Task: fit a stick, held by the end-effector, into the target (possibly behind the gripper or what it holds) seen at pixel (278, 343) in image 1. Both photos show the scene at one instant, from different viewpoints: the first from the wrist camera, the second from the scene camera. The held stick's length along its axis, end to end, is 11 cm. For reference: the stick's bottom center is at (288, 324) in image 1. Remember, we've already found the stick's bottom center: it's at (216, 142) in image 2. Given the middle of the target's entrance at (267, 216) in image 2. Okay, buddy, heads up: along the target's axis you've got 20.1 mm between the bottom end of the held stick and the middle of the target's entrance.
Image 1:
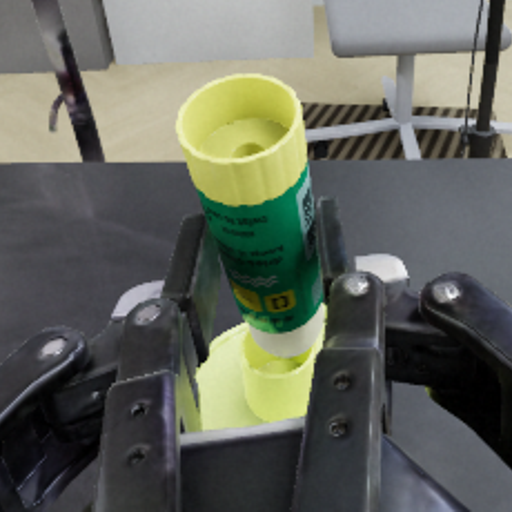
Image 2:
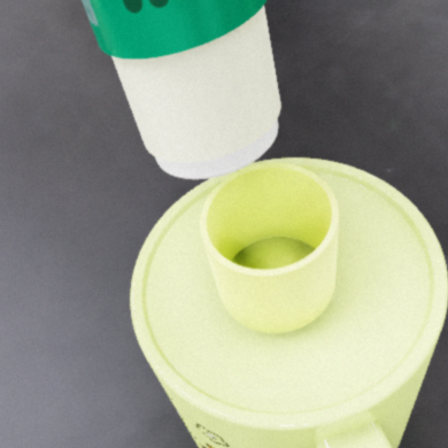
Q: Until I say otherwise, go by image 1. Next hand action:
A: Tilt the stick's back end 4° right and 14° farther from the camera, pivoting on its bottom. Shift the stick 4.2 mm left and 8.4 mm farther from the camera. Then slide it straight in.
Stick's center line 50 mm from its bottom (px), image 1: (270, 250)
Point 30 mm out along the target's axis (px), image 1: (273, 289)
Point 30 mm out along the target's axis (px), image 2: (255, 113)
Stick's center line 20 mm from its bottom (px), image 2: (189, 42)
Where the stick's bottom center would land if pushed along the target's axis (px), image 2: (229, 206)
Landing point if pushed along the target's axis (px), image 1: (290, 360)
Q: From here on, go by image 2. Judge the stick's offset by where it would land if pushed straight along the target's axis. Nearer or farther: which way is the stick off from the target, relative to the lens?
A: Farther
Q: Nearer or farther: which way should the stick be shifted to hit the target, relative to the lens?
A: Nearer
